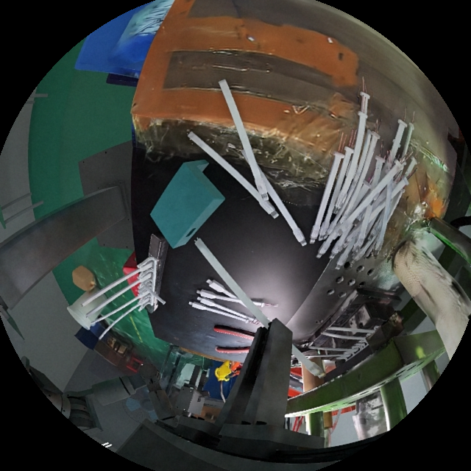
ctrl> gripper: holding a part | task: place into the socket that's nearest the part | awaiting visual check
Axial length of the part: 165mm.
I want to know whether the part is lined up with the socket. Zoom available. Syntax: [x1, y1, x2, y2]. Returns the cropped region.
[130, 200, 230, 300]
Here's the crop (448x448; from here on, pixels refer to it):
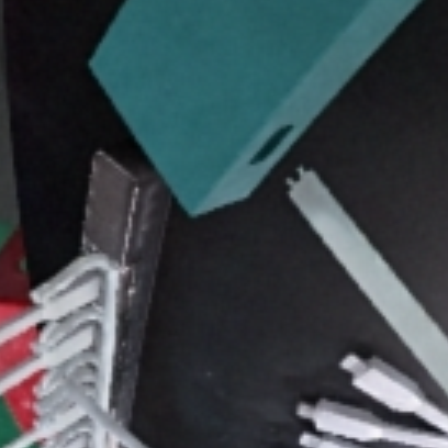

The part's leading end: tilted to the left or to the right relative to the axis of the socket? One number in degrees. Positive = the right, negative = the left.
-1

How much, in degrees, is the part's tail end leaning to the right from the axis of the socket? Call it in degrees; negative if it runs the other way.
+1

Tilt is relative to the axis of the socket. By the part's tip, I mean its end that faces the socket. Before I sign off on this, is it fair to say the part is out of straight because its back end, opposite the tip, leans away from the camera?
No

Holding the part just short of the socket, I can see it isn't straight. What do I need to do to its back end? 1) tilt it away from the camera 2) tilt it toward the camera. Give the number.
1
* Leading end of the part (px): (293, 173)
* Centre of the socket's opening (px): (271, 144)
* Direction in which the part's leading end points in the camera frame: [-0.66, -0.73, 0.20]
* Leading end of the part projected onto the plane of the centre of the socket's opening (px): (273, 147)
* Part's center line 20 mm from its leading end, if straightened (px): (363, 262)
